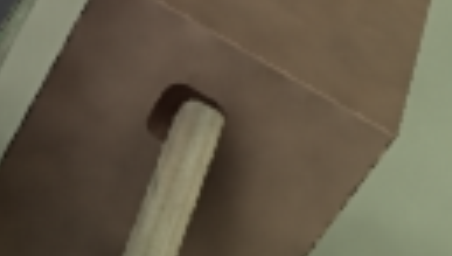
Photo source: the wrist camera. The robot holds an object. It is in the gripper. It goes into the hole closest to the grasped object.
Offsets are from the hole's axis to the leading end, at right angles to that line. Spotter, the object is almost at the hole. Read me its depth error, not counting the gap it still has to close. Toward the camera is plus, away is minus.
+3.7 mm

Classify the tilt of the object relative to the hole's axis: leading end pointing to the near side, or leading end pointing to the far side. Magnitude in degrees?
near side, 12.5°

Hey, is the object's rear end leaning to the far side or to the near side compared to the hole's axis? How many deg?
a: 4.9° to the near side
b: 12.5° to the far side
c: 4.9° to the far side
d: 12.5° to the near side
b

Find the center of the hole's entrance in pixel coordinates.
(185, 120)

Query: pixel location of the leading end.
(199, 118)

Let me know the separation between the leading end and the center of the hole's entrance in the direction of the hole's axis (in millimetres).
3.9 mm

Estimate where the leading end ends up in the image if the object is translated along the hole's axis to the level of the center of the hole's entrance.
(204, 107)

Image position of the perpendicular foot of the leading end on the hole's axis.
(181, 131)

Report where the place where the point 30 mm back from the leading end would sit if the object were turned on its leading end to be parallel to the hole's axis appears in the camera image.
(161, 208)

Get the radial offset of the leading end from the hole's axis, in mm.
4.2 mm
